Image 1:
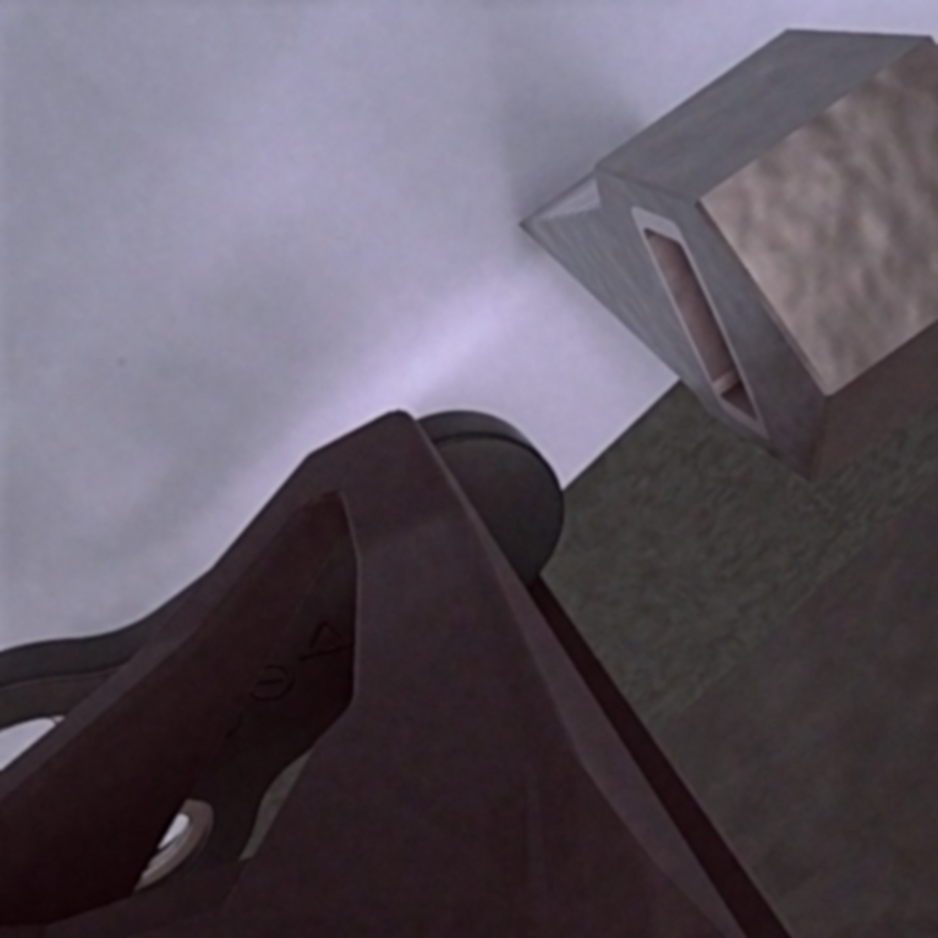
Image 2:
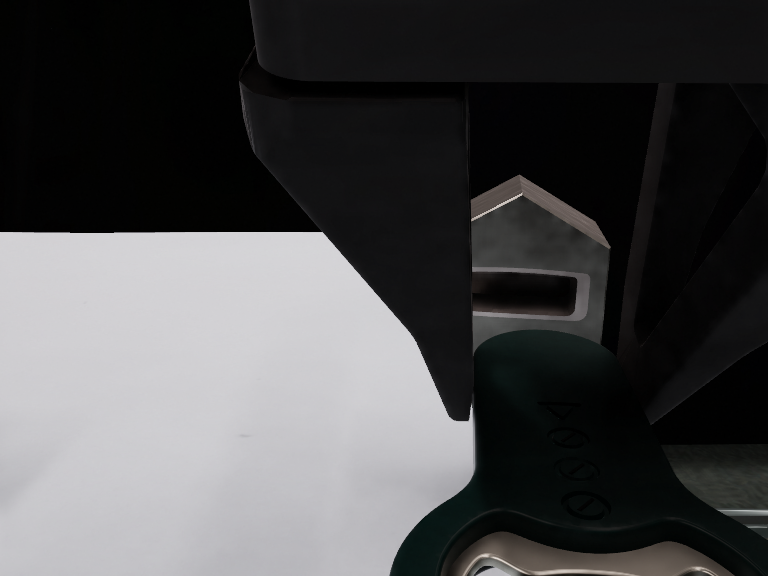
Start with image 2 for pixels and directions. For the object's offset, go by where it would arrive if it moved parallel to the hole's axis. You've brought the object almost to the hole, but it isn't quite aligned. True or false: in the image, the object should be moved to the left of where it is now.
True

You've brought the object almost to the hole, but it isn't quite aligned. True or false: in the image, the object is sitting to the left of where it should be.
False

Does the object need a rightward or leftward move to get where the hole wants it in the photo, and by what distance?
Leftward, 3 mm

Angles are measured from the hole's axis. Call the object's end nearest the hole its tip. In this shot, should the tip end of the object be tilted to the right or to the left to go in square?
It should be tilted to the right.

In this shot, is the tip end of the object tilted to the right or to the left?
It's tilted to the left.

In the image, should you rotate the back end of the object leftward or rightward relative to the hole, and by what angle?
Leftward, 2°

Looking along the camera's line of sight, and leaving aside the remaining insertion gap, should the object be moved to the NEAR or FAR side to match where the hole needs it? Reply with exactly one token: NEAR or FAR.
NEAR

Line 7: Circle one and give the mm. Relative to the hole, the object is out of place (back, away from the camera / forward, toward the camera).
Back, away from the camera, 5 mm

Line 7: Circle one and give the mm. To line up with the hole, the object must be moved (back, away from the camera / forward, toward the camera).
Forward, toward the camera, 5 mm

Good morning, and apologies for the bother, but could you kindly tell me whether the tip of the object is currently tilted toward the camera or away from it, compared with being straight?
Toward
